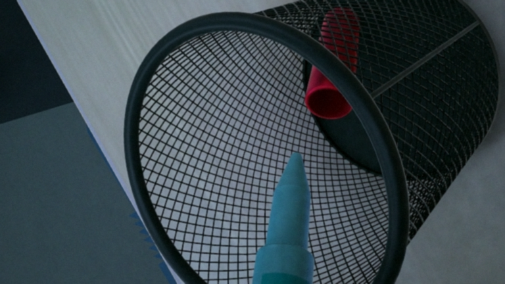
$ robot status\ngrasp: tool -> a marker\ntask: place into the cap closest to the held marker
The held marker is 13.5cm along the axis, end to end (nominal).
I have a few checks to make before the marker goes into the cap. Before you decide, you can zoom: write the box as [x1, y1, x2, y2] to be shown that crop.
[240, 40, 450, 250]
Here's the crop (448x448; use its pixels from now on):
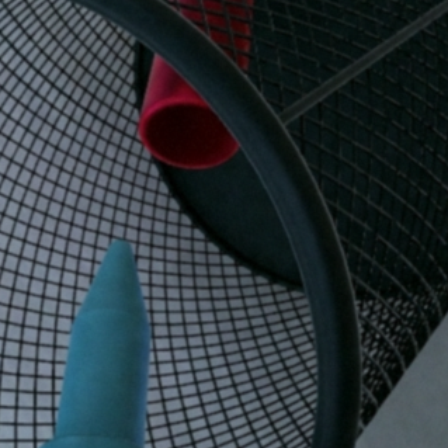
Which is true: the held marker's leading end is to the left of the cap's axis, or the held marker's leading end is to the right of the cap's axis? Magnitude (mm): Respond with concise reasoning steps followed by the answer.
Leading end at (121, 244), cap at (189, 135)
Gap along the axis ≈ 26.0 mm
Pushed straight in, it lands at (145, 116)
Its miss has a component of 46.3 px to the left
Scale that way ≈ 6.35 px/mm
Offset = 46.3 / 6.35 = 7.3 mm
=> 7.3 mm left
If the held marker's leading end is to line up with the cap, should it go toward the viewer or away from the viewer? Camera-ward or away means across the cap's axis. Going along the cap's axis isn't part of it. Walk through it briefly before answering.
Leading end at (121, 244), cap at (189, 135)
Gap along the axis ≈ 26.0 mm
Pushed straight in, it lands at (145, 116)
Its miss has a component of 11.8 px toward the viewer
Scale that way ≈ 4.34 px/mm
Offset = 11.8 / 4.34 = 2.7 mm
=> away
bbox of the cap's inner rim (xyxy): [146, 104, 233, 164]
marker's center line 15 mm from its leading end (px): (111, 331)
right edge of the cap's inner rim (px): (233, 142)
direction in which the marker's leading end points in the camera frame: [0.13, -0.79, 0.60]
